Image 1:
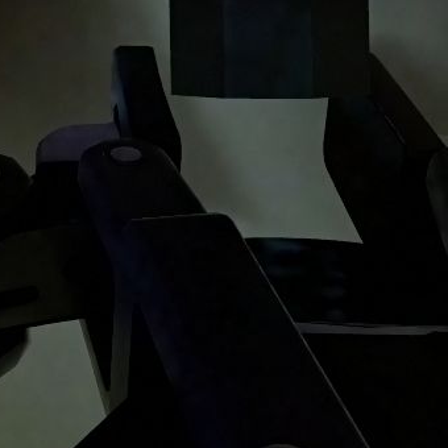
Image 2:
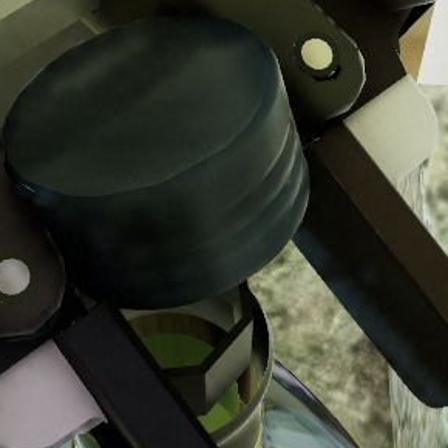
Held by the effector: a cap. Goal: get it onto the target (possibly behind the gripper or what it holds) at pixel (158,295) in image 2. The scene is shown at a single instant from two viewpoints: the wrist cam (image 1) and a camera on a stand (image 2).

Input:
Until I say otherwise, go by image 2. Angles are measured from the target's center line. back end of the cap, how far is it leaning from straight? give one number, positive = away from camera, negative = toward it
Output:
+15°
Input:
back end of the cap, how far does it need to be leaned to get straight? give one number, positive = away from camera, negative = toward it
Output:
-15°
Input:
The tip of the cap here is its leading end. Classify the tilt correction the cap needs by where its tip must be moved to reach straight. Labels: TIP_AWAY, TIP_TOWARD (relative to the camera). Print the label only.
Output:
TIP_AWAY
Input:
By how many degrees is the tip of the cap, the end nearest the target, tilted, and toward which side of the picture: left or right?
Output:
14° to the right
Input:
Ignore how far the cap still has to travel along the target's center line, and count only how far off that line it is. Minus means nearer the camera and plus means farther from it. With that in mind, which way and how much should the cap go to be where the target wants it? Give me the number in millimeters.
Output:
+0.8 mm
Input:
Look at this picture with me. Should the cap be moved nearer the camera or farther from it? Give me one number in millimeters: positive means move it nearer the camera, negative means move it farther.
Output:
-0.8 mm
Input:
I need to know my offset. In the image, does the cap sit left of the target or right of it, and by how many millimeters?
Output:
Right of it, 3.5 mm
